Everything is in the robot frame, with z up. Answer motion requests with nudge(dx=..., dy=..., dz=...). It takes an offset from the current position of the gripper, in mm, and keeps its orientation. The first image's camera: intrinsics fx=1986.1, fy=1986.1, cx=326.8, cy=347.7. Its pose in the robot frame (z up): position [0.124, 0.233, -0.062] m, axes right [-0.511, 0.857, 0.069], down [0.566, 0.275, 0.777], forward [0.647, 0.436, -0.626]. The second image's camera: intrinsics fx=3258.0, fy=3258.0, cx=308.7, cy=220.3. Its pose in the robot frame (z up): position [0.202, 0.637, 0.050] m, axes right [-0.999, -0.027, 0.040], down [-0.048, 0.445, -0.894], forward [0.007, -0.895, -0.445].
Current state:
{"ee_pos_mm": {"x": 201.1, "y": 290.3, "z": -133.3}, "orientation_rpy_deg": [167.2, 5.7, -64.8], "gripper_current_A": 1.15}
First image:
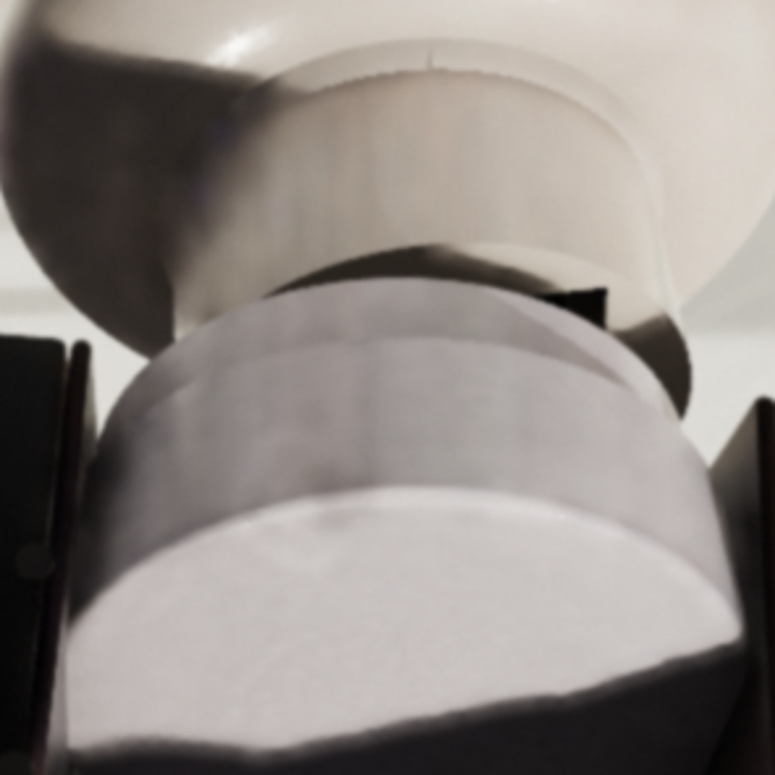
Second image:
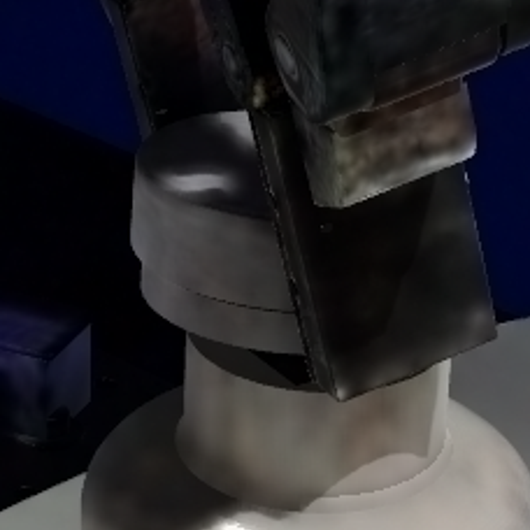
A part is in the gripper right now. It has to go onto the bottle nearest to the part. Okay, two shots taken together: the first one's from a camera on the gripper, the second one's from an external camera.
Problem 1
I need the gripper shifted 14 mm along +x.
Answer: nudge(dx=14.0, dy=0.0, dz=0.0)
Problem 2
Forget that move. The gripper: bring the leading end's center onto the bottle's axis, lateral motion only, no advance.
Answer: nudge(dx=-3.5, dy=1.6, dz=0.0)
